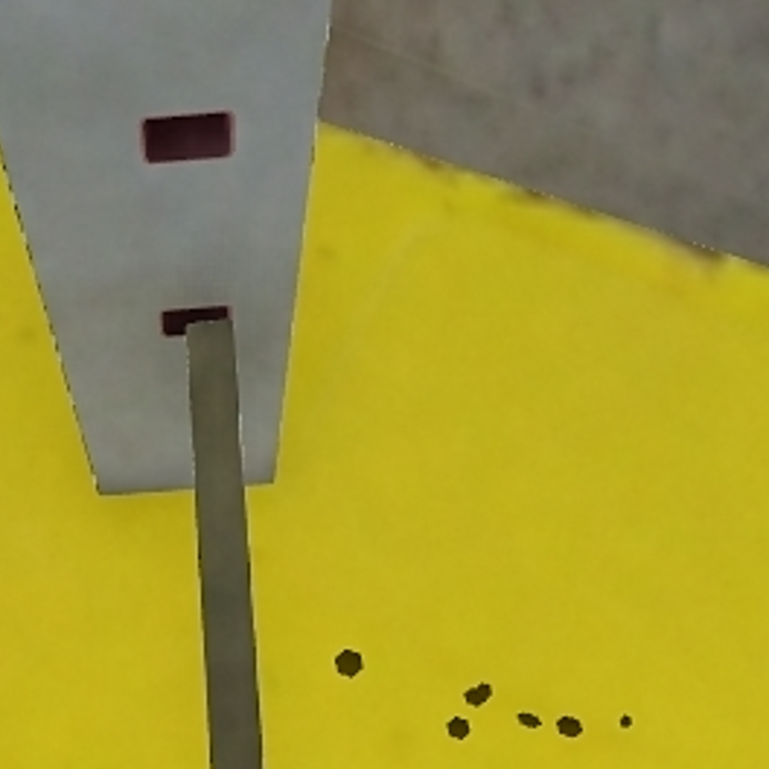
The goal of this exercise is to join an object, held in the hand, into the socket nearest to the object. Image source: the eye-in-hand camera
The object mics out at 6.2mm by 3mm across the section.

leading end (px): [209, 326]
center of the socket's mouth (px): [195, 321]
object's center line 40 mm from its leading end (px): [228, 621]
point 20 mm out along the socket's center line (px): [204, 454]
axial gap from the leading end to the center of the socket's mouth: 7.1 mm
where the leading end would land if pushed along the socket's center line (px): [206, 277]
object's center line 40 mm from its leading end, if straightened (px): [229, 623]
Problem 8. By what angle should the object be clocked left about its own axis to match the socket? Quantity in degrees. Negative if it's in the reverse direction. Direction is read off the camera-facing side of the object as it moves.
-5
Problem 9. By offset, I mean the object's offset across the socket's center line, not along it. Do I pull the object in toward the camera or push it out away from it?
Push it out away from the camera, 9.7 mm.
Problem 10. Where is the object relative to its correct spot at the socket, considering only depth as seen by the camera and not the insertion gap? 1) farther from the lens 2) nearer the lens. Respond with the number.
2
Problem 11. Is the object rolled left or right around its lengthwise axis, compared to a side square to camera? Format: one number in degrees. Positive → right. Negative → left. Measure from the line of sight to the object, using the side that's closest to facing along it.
-3
